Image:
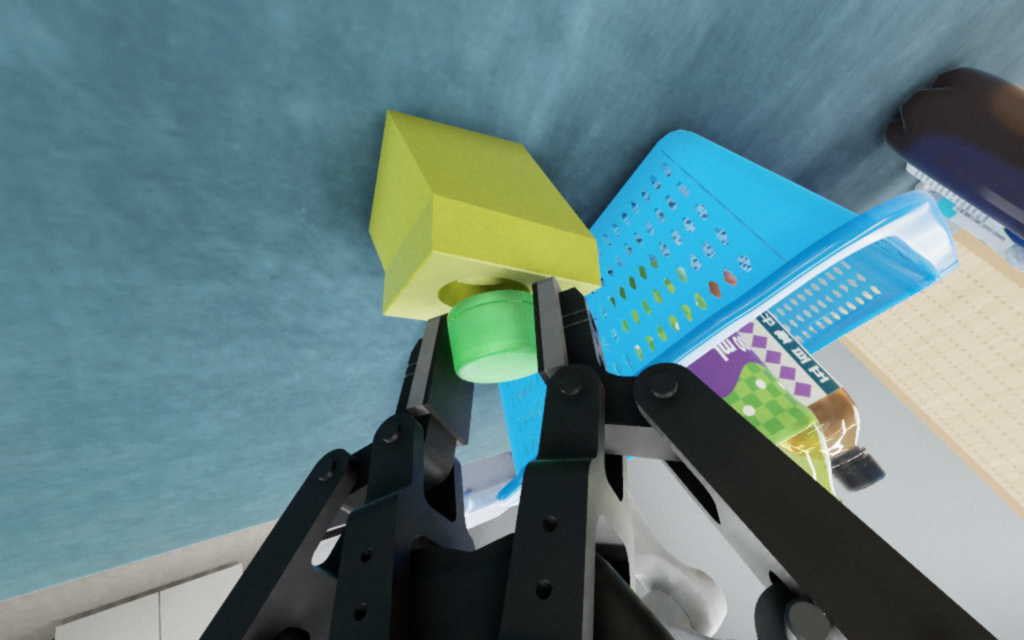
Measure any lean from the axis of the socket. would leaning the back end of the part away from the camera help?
yes
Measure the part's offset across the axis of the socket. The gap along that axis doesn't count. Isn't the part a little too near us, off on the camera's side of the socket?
Yes
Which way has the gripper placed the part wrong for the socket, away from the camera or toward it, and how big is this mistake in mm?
Toward the camera, 11 mm.
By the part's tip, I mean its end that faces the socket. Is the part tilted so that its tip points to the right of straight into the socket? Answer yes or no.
no
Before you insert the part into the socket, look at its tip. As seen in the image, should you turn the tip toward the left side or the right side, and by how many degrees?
The right side, 7 degrees
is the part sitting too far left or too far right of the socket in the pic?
too far right
